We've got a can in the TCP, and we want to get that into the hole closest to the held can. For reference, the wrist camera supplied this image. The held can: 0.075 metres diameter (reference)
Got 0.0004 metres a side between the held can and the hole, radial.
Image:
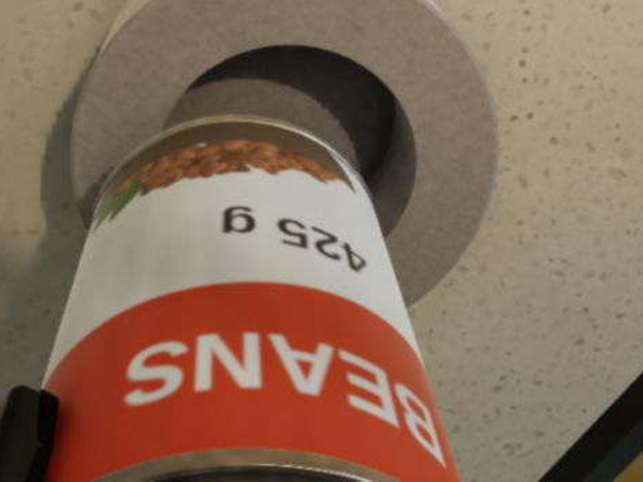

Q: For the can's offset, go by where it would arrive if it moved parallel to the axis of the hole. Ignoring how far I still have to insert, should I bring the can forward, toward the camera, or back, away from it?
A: I should bring it forward.
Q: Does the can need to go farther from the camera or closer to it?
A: Closer to the camera, by 6 mm.
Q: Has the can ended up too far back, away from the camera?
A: Yes
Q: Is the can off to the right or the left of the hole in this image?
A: The left
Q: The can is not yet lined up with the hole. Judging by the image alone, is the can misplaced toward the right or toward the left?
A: Toward the left
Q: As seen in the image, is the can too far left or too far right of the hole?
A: Too far left
